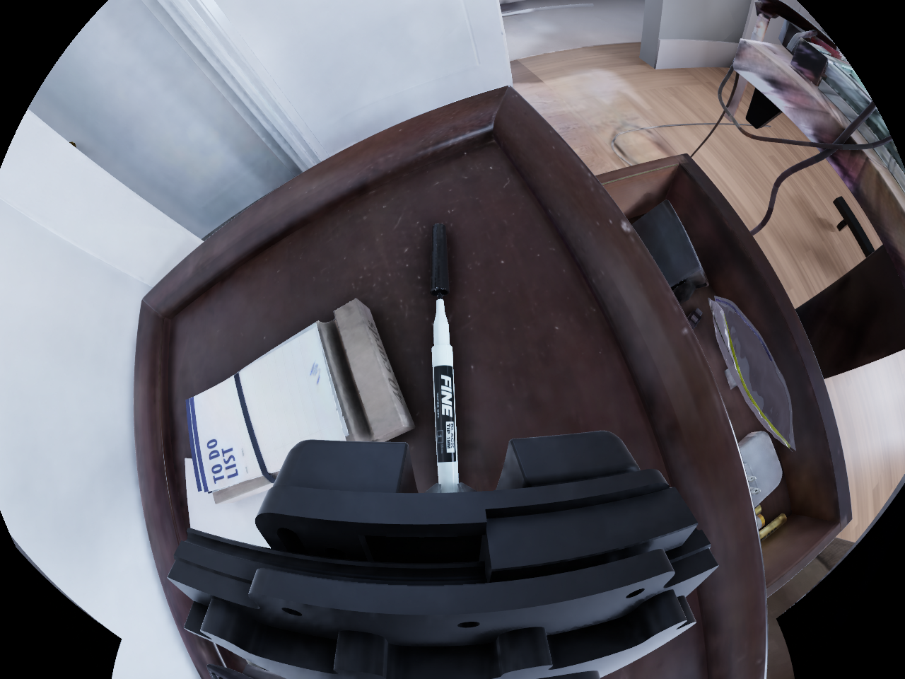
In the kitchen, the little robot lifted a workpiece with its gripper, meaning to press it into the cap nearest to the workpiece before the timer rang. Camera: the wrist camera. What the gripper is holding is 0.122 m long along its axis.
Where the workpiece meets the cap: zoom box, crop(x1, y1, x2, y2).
crop(380, 240, 480, 340)
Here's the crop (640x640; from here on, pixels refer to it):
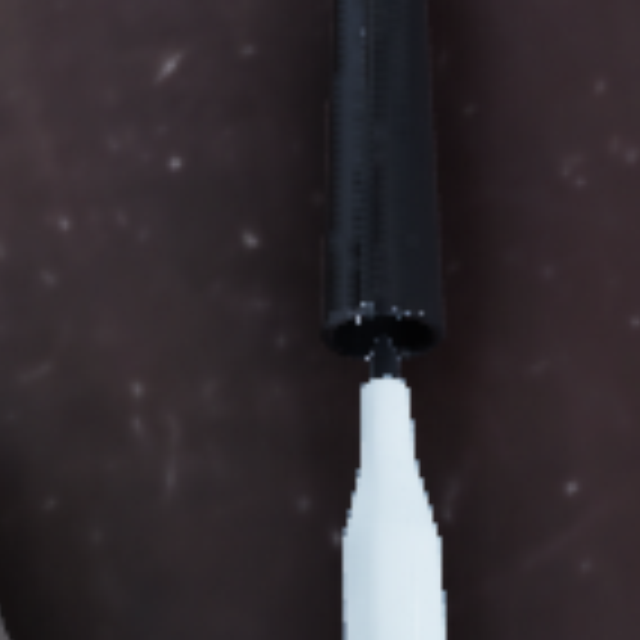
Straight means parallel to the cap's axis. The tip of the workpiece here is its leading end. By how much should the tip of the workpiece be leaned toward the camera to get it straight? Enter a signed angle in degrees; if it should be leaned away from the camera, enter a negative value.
4°
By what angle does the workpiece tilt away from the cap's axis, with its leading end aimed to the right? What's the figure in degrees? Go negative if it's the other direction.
-1
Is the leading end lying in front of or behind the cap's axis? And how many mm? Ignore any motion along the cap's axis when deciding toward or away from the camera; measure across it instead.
in front, 1.9 mm
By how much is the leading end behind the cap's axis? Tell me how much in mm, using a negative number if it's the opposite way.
-1.9
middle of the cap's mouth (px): [382, 338]
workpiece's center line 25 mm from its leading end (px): [394, 594]
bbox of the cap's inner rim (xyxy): [332, 317, 432, 358]
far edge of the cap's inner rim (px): [382, 358]
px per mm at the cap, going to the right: 11.1
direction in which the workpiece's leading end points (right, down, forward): [-0.05, -0.93, 0.35]
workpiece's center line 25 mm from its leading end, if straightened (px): [386, 602]
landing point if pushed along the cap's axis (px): [382, 329]
